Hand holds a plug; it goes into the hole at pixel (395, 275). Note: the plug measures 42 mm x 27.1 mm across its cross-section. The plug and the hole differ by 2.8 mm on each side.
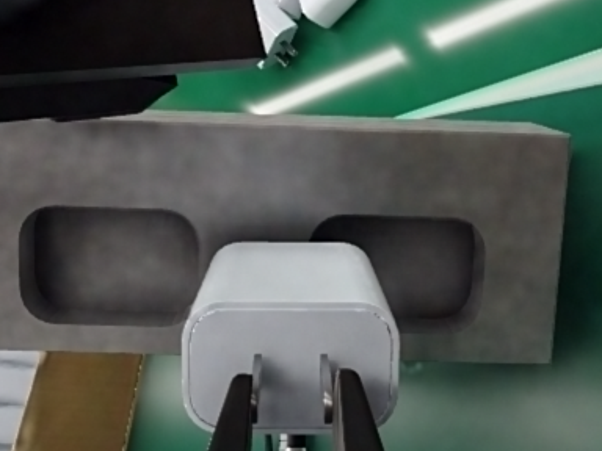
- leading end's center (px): (290, 292)
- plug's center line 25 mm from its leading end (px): (290, 331)
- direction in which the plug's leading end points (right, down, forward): [-0.02, -0.10, 1.00]
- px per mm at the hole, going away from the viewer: 3.6
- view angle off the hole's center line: 22°
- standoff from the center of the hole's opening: 6 mm
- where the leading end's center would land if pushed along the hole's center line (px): (290, 284)
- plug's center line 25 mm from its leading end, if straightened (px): (290, 335)

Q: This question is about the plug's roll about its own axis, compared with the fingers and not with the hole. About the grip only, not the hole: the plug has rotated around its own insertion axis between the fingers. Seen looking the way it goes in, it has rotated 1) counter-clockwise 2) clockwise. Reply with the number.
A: 1

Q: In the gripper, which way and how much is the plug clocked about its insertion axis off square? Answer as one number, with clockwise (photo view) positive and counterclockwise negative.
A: -2°

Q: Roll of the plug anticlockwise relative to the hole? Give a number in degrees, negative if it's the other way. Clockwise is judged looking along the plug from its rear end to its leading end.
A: 1

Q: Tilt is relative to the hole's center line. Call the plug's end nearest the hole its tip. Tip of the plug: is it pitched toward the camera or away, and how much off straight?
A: Away, 2°
